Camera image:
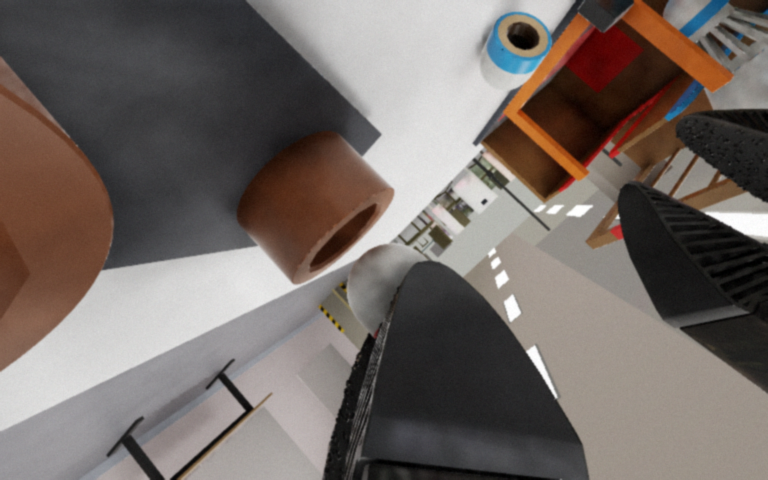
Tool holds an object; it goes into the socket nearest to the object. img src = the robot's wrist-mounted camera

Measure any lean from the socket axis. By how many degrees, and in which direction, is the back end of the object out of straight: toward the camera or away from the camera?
9.1°, toward the camera
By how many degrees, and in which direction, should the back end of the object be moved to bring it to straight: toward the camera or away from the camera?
9.1°, away from the camera
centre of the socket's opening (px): (346, 238)
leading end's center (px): (361, 257)
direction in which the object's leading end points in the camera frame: [-0.70, -0.67, 0.27]
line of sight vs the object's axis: 73.9°
